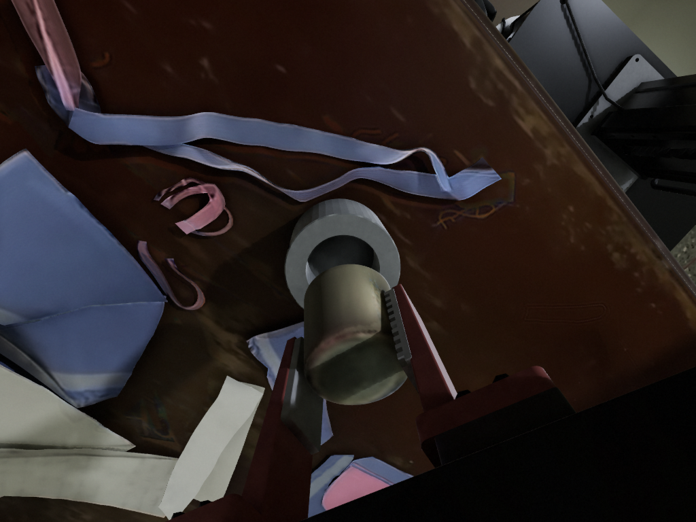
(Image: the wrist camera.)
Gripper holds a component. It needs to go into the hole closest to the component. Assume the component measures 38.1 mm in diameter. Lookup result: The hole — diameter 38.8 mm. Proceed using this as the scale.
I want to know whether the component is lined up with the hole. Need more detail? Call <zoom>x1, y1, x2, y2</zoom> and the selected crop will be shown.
<zoom>220, 170, 470, 420</zoom>
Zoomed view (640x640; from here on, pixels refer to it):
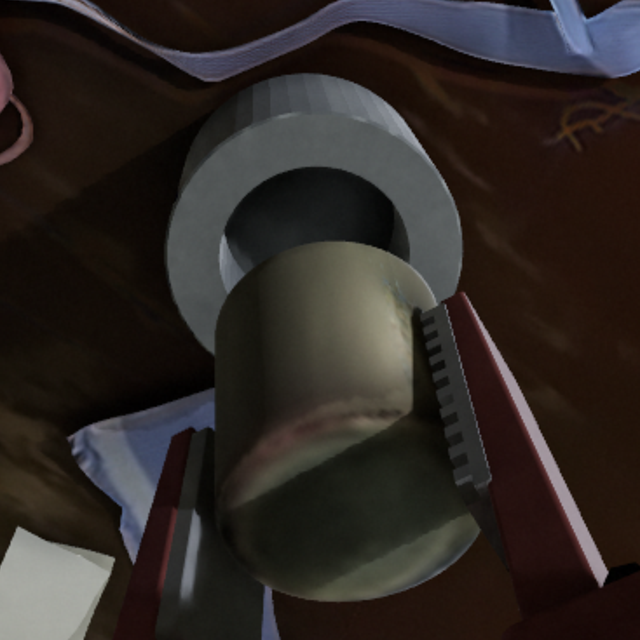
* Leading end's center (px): (327, 330)
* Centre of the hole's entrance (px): (315, 258)
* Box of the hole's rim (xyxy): [219, 166, 409, 344]
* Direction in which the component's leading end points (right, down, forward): [-0.10, -0.53, 0.84]
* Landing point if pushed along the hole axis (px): (316, 260)
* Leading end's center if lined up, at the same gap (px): (326, 327)

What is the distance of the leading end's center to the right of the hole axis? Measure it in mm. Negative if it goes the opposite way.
0.2

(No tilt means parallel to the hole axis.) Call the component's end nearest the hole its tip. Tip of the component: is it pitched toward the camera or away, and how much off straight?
Toward, 13°

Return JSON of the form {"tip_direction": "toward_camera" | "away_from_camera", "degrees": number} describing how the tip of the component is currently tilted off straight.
{"tip_direction": "toward_camera", "degrees": 13}
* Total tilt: 13 degrees
